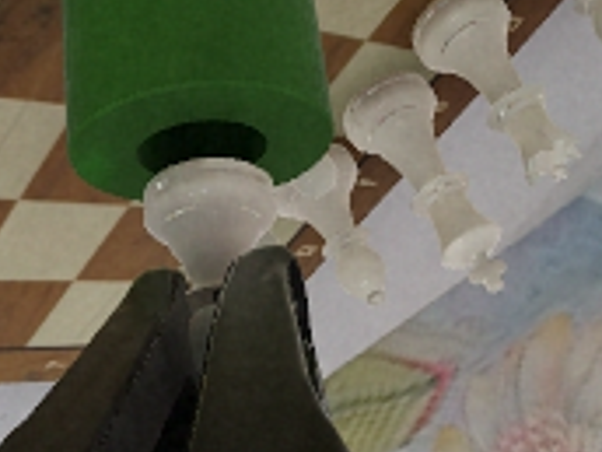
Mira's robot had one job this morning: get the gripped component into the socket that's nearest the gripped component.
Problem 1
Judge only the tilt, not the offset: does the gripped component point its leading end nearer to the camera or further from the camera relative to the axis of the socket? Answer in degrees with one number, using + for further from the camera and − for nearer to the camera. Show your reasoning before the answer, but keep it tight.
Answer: If it were straight, the gripped component would be seen about 66° from end-on
It's seen about 60° from end-on
Its tail end leans 66 - 60 = 6° nearer to the camera, so its leading end points further from the camera
=> +6
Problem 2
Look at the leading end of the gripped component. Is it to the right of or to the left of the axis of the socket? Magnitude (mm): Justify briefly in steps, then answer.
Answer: Leading end at (208, 190), socket at (202, 151)
Gap along the axis ≈ 7.3 mm
Pushed straight in, it lands at (203, 135)
Its miss has a component of 2.7 px to the right
Scale that way ≈ 8.04 px/mm
Offset = 2.7 / 8.04 = 0.3 mm
=> Right, 0.3 mm
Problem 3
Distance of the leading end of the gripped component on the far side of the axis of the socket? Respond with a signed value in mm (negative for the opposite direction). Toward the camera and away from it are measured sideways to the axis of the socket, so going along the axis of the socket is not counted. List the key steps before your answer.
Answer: Leading end at (208, 190), socket at (202, 151)
Gap along the axis ≈ 7.3 mm
Pushed straight in, it lands at (203, 135)
Its miss has a component of 15.0 px nearer to the camera
Scale that way ≈ 3.56 px/mm
Offset = 15.0 / 3.56 = 4.2 mm
=> -4.2
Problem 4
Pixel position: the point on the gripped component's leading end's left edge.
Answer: (143, 196)
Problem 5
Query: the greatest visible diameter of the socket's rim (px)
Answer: 131 px
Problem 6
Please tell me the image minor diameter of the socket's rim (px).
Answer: 57 px
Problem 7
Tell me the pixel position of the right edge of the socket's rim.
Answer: (267, 144)
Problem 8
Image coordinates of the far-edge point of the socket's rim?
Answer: (204, 178)
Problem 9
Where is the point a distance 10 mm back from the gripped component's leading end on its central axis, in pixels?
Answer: (214, 265)
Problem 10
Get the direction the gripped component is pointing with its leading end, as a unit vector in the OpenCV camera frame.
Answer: [-0.07, -0.86, 0.50]
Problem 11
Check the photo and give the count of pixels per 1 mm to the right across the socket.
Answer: 7.9
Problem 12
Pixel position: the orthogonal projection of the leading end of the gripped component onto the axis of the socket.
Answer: (207, 204)
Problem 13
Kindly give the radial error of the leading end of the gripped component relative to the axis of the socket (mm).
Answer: 4.2 mm
